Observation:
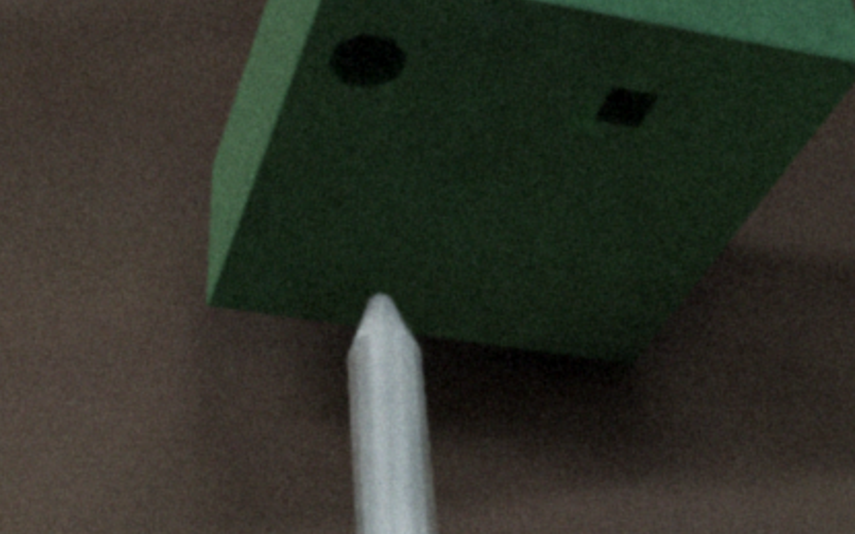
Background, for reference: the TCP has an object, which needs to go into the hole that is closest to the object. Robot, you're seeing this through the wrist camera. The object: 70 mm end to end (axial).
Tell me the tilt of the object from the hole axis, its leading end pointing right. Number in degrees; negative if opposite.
-1

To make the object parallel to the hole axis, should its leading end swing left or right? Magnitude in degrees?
Right, 1°

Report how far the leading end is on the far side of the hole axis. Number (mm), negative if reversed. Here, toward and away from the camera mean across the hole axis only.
3

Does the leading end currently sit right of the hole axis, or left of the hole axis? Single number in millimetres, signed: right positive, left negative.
0

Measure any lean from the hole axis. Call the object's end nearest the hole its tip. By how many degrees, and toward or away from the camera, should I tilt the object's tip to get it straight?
4 degrees, toward the camera.

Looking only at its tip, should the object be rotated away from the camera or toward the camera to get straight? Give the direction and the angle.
Toward the camera, 4°
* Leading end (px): (379, 299)
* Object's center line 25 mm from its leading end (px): (394, 506)
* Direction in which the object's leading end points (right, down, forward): [-0.04, -0.72, 0.69]
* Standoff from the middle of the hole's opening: 32 mm
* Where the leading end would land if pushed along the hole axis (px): (369, 77)
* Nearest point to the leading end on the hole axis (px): (378, 284)
